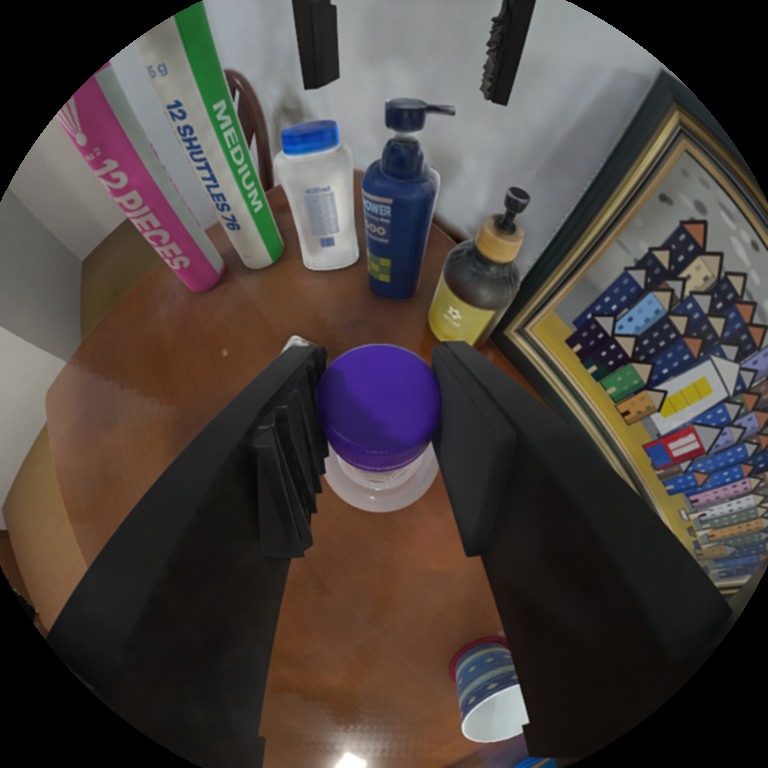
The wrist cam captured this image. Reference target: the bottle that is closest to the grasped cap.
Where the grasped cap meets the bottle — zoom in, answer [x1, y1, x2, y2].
[250, 360, 460, 570]
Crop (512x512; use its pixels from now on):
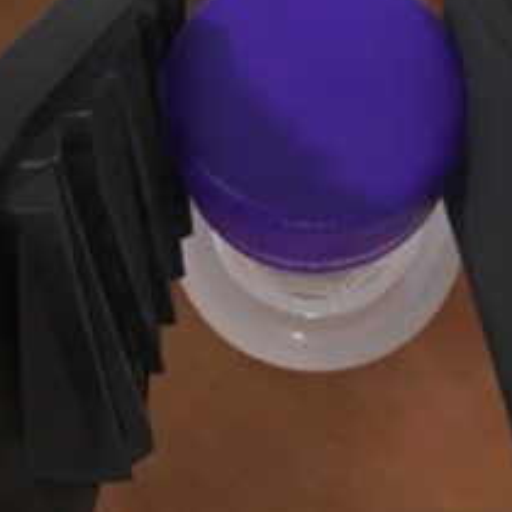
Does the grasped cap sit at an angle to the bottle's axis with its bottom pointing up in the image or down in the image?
down
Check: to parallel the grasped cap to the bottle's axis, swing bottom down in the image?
no
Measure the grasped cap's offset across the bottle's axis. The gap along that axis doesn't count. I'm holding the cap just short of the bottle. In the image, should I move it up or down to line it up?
down
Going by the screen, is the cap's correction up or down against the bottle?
The correction is down on the screen.
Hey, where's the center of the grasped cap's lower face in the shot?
(315, 149)
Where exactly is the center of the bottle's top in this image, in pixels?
(313, 197)
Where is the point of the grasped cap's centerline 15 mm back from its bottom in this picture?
(314, 83)
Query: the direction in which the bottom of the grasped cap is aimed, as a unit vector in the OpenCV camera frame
[-0.01, 0.53, 0.85]
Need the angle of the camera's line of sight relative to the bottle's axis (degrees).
5 deg
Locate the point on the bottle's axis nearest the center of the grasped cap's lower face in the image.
(313, 193)
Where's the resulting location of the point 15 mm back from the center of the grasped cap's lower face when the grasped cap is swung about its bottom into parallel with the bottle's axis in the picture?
(314, 123)
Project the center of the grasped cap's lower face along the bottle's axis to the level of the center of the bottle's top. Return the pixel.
(316, 155)
